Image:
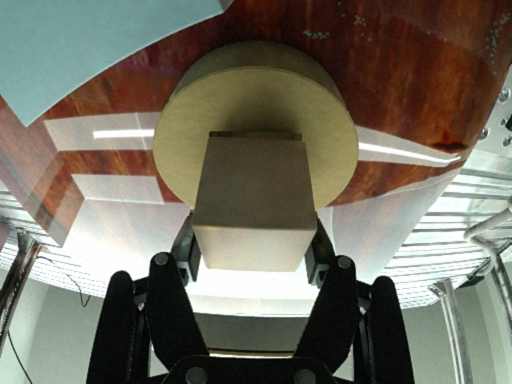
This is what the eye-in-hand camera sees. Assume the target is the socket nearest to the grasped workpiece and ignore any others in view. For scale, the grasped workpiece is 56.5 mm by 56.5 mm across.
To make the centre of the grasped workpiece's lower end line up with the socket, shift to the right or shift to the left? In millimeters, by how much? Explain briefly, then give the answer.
Leading end at (255, 169), socket at (254, 166)
Gap along the axis ≈ 7.0 mm
Pushed straight in, it lands at (255, 162)
Its miss has a component of 0.4 px to the right
Scale that way ≈ 1.49 px/mm
Offset = 0.4 / 1.49 = 0.3 mm
Answer: 0.3 mm left
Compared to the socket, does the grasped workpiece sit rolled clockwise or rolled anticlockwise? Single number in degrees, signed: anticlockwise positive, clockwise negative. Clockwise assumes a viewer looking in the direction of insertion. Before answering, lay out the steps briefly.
Across its leading end, its midline runs from (211, 168) to (297, 171)
Matched to the socket, that would run from (212, 169) to (298, 171)
So it's rolled about 2° clockwise
Answer: -2
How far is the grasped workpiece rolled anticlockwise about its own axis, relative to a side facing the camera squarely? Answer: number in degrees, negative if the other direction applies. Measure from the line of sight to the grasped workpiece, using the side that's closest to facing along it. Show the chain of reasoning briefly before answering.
Across its leading end, its midline runs from (211, 168) to (297, 171)
Square to the camera, that would run from (212, 168) to (298, 171)
So it's rolled about 1° clockwise
Answer: -1
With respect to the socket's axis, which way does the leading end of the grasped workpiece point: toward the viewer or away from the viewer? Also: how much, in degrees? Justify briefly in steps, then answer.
Leading end at (255, 169)
50 mm back along its center line: (253, 239)
If it were straight, that would be at (252, 235)
The difference has a component of 3.6 px away from the viewer
At about 0.98 px/mm, that's 3.6 / 0.98 = 3.7 mm
Its tail end leans asin(3.7 / 50) = 4° that way, so its leading end points toward the viewer
Answer: 4° toward
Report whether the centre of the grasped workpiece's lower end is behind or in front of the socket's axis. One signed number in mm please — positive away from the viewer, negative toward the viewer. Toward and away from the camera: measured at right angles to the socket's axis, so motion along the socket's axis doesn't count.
-3.4
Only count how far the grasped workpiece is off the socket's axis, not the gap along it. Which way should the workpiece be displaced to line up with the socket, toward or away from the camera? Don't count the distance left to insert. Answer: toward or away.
away
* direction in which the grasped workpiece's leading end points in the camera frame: [0.02, -0.80, 0.60]
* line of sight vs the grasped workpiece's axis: 48°
